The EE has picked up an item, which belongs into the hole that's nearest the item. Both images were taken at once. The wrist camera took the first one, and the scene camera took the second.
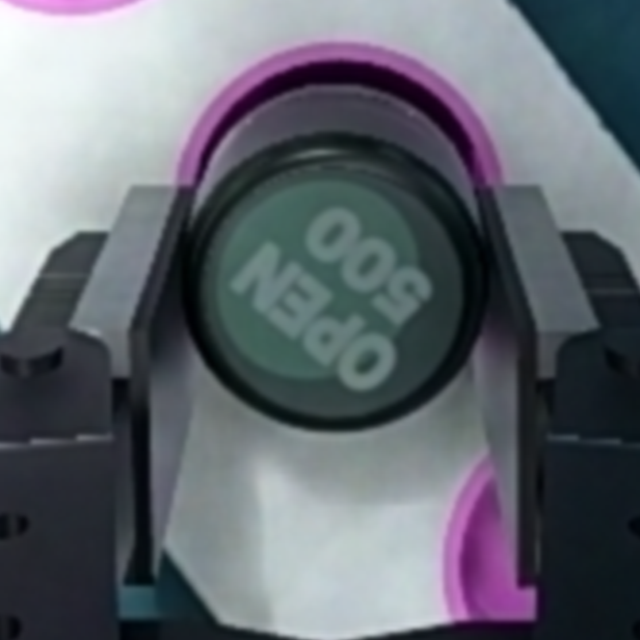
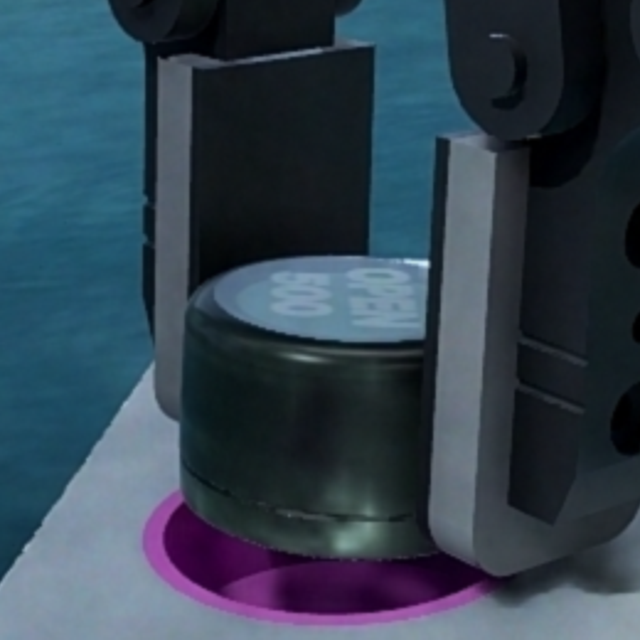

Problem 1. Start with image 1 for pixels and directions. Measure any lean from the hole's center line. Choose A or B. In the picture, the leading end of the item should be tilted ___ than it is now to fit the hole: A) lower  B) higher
A

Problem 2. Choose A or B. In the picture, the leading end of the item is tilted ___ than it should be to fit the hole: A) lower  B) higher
B

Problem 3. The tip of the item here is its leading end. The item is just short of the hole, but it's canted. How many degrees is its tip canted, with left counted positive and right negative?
-2°

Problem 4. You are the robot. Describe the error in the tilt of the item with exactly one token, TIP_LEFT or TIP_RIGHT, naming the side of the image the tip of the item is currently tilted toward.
TIP_RIGHT
